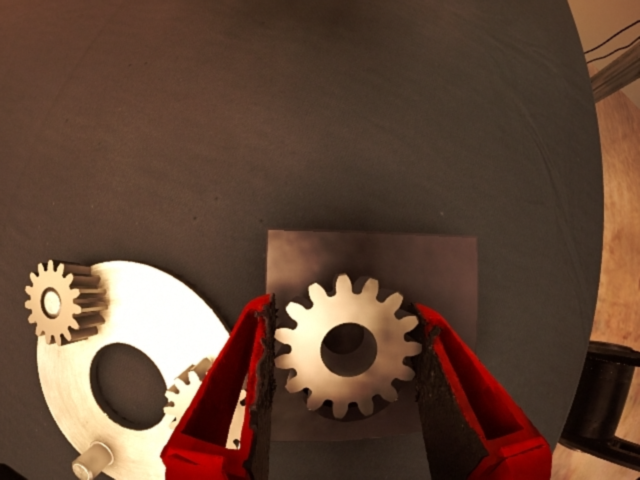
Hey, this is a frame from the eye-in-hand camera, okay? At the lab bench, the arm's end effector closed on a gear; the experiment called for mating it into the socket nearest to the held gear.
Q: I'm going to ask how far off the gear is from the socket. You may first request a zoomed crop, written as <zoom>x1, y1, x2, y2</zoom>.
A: <zoom>160, 110, 530, 480</zoom>
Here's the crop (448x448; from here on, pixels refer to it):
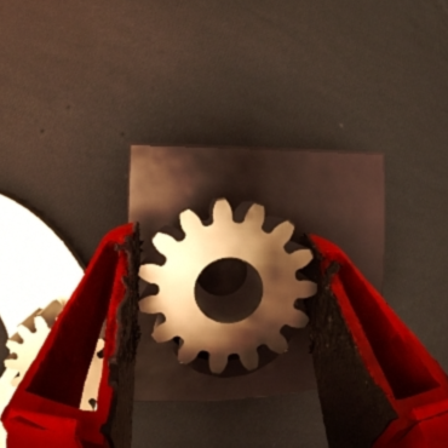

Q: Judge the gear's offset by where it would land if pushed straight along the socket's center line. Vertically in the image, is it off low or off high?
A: High

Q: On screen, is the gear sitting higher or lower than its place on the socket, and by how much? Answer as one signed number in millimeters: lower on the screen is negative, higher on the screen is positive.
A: +18.1 mm

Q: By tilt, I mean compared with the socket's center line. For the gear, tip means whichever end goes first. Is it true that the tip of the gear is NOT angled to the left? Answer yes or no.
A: yes

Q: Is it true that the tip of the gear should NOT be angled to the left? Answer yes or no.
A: no

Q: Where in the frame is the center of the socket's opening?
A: (232, 316)

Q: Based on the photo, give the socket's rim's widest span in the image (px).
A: 137 px

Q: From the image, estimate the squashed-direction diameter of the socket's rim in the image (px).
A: 126 px

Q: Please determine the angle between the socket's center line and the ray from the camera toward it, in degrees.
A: 20°

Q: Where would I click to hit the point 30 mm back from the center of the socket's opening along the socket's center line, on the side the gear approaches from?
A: (256, 346)

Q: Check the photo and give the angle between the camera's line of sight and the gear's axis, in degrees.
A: 11°

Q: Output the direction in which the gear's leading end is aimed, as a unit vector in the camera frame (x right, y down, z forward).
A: [0.01, 0.11, 0.99]

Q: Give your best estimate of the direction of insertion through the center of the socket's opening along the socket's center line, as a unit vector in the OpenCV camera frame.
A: [-0.11, 0.13, 0.99]

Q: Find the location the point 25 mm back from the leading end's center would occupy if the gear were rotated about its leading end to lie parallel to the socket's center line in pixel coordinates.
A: (240, 287)

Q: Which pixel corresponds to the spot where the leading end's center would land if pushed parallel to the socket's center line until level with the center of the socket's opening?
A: (213, 264)
